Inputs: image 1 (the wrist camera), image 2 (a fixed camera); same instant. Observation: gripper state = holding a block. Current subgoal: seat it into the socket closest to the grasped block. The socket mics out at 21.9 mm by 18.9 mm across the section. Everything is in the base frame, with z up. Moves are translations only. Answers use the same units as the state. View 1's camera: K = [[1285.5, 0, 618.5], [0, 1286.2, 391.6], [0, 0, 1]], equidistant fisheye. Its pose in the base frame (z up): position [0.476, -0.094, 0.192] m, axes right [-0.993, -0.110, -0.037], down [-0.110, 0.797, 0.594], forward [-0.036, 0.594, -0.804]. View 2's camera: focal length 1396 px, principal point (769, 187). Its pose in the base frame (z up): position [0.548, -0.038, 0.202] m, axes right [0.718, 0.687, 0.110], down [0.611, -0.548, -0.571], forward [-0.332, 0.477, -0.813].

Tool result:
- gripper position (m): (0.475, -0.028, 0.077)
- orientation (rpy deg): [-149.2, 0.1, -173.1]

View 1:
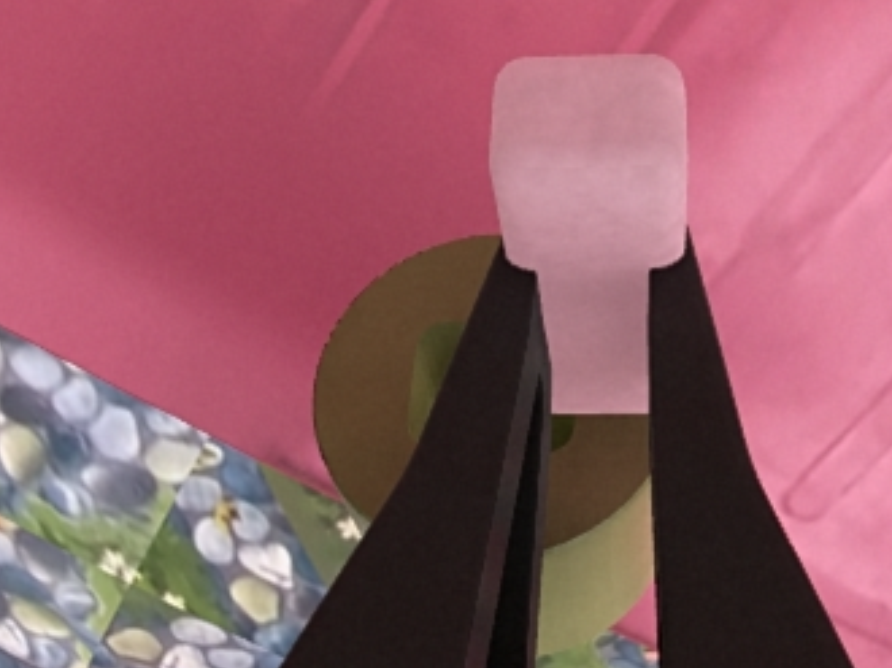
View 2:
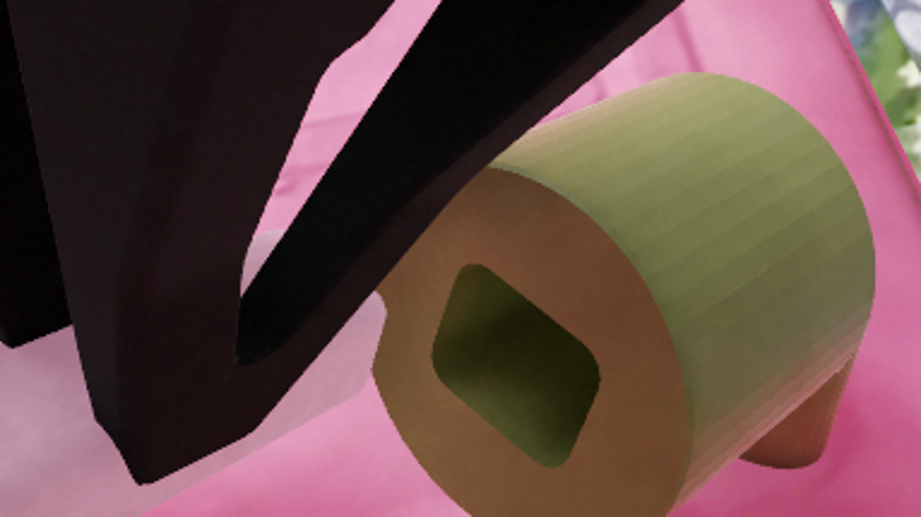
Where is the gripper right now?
(0.475, -0.028, 0.077)
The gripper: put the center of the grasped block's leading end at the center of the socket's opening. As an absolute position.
(0.489, -0.015, 0.066)
